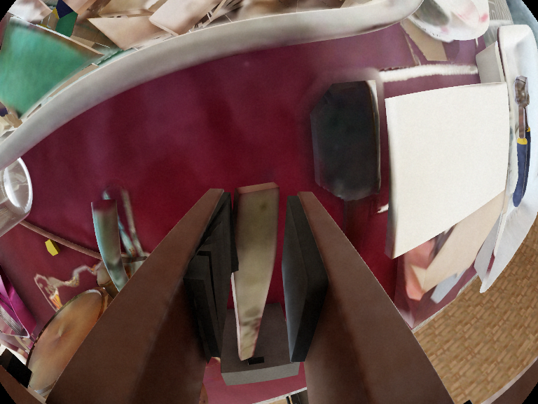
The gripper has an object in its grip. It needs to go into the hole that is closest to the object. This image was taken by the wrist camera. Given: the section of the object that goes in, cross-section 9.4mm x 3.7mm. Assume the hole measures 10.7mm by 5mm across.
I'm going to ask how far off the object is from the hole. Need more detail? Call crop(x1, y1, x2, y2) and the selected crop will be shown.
crop(190, 300, 290, 400)
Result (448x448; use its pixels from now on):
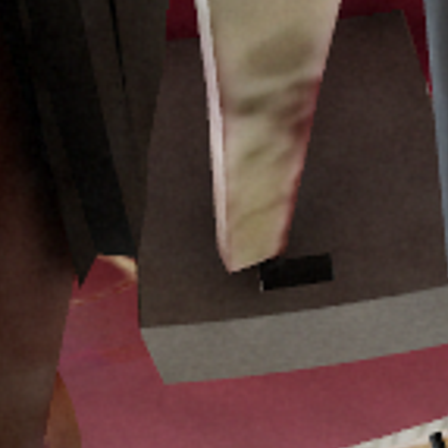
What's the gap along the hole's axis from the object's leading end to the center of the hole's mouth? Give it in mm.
4.7 mm
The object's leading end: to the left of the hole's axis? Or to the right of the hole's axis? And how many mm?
Left, 5.7 mm
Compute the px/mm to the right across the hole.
6.9
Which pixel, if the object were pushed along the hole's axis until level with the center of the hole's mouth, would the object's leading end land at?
[255, 267]
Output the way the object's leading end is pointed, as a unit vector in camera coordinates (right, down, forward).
[-0.10, 0.88, 0.47]
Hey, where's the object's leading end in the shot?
[251, 252]
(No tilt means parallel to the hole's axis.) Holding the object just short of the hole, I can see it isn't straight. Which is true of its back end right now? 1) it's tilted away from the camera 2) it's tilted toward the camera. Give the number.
2
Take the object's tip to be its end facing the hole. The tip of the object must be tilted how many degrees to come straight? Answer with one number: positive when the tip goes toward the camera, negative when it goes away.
+9°
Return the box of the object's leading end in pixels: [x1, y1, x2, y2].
[218, 232, 285, 273]
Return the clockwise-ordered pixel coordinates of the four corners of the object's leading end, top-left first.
[218, 252], [274, 232], [285, 252], [228, 273]
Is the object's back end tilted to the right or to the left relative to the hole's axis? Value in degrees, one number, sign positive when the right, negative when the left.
6
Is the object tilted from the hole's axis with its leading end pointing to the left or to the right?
Left
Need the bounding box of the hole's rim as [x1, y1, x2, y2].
[257, 252, 336, 291]
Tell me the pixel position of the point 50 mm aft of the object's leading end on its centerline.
[261, 78]
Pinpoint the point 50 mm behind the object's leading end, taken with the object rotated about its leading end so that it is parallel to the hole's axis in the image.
[206, 26]
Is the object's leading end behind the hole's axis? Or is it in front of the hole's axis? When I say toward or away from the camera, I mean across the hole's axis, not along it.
Behind
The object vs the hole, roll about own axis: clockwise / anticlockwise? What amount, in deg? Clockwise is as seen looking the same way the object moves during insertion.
Anticlockwise, 17°
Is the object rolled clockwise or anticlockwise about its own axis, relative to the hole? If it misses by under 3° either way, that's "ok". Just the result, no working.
Anticlockwise
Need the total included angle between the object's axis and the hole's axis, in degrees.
11°
